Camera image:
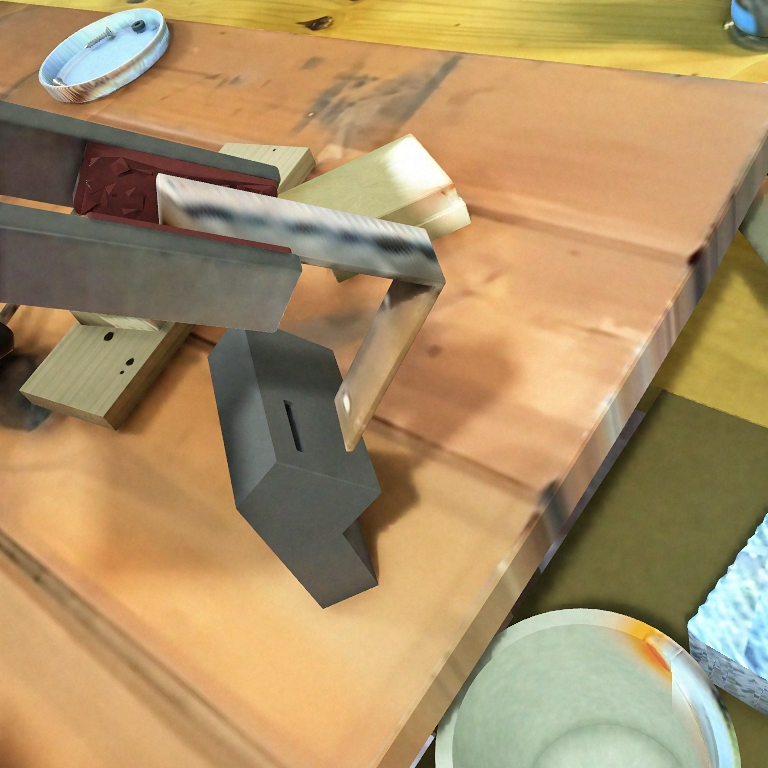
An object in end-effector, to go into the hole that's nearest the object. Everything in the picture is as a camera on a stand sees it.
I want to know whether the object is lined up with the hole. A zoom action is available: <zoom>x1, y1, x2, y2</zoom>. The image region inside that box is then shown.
<zoom>230, 240, 540, 550</zoom>
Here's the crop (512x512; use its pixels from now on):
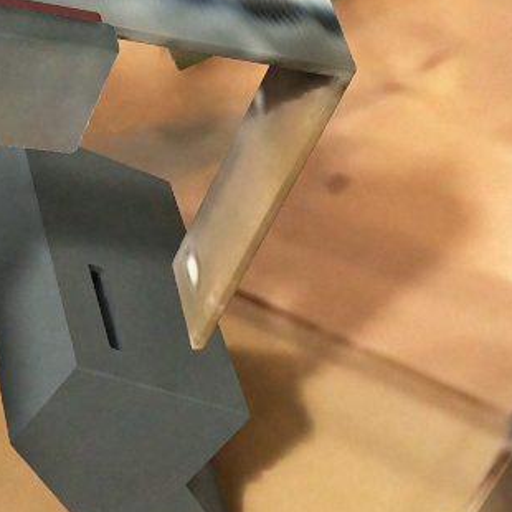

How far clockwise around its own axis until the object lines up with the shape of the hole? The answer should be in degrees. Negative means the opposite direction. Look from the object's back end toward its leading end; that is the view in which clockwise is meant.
0

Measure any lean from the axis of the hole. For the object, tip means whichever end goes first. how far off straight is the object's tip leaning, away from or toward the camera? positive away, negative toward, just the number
+15°

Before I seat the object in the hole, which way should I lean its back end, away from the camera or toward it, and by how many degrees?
Away from the camera, by 15 degrees.

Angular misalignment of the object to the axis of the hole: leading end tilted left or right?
Right

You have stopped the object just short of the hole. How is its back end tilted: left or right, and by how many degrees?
Left, 9°

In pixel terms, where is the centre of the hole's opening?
(107, 307)

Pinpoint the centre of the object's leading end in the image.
(186, 306)

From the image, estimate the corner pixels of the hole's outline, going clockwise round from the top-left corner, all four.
(87, 263), (105, 269), (128, 353), (110, 347)

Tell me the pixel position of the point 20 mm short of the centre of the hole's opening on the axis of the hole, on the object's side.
(174, 228)

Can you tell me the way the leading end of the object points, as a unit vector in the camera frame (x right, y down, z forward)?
[-0.39, 0.65, 0.65]

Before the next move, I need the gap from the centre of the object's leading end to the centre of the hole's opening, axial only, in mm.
10 mm

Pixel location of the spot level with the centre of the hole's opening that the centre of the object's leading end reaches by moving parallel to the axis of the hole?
(154, 342)

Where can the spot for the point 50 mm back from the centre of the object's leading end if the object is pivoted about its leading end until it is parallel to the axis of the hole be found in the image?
(373, 95)
